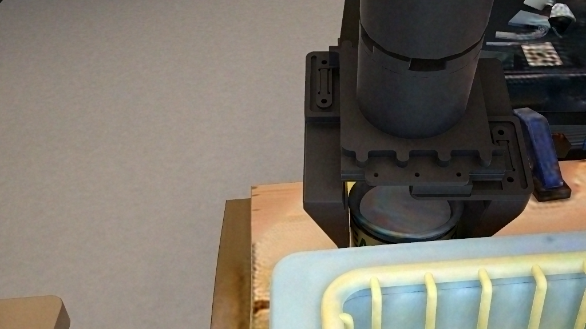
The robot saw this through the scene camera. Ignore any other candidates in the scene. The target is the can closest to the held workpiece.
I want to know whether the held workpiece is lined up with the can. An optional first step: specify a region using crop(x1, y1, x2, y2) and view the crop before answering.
crop(340, 110, 530, 300)
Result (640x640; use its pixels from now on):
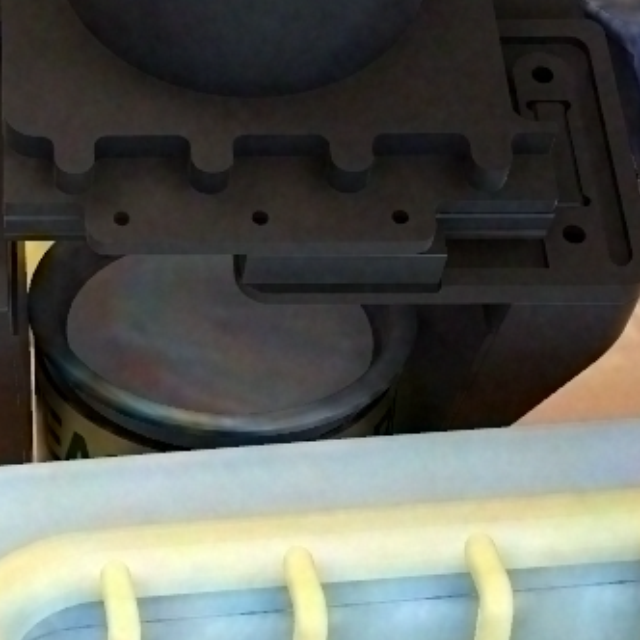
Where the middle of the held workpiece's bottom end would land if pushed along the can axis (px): [217, 349]
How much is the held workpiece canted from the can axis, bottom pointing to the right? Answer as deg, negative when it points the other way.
-1
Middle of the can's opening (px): [214, 334]
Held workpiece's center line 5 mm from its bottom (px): [219, 316]
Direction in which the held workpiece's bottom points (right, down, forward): [0.05, 0.81, 0.58]
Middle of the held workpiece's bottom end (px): [217, 338]
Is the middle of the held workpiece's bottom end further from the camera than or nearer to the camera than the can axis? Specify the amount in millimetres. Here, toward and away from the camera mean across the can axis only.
Nearer, 4.2 mm
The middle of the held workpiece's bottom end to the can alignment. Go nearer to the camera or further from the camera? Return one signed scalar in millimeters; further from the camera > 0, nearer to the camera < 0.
4.2
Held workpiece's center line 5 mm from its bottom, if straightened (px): [218, 316]
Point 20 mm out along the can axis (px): [218, 245]
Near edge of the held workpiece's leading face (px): [213, 452]
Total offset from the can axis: 4.2 mm
